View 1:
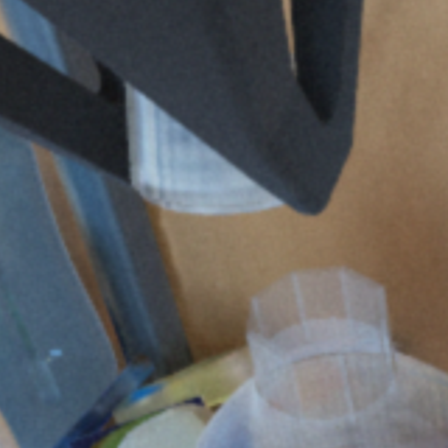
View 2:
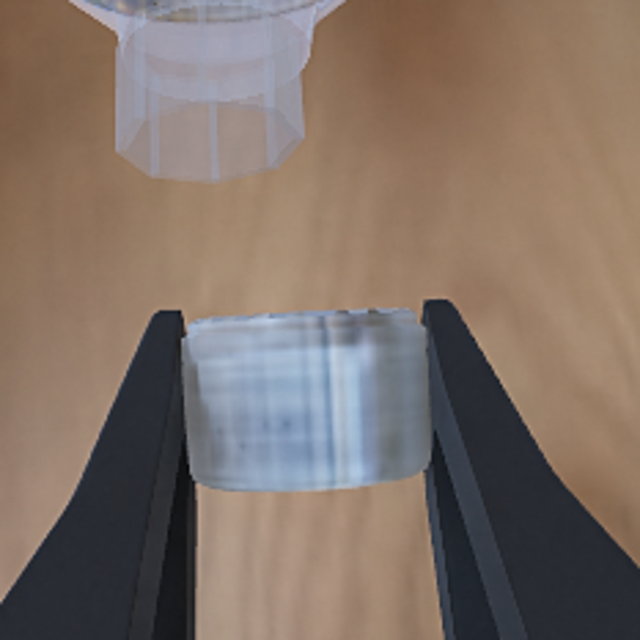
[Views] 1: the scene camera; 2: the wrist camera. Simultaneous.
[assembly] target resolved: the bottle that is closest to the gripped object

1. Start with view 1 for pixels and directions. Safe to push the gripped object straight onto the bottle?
Not yet. Tilt the gripped object's back end 10.0 degrees left and 13.2 degrees towards the camera, pivoting on its leading end. Shift the gripped object 1.0 cm right and 0.4 cm towards the camera. Then push it straight on.
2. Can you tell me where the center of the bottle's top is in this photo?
(315, 310)
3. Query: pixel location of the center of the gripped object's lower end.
(226, 187)
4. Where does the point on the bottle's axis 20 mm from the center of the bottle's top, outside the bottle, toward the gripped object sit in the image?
(295, 209)
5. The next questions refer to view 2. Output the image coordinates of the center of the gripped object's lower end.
(302, 314)
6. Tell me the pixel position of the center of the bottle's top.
(209, 144)
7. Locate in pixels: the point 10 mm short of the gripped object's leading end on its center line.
(306, 399)
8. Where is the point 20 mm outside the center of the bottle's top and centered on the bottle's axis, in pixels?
(215, 293)
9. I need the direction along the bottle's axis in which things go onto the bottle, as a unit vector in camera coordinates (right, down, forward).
[-0.10, -0.95, 0.28]
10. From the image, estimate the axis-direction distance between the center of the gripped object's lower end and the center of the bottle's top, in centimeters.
2.4
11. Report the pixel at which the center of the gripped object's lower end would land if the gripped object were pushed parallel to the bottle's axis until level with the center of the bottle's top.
(289, 132)
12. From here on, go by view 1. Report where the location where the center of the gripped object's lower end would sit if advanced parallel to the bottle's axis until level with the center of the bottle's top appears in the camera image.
(255, 306)
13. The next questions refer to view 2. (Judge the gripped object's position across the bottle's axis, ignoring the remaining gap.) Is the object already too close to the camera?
Yes
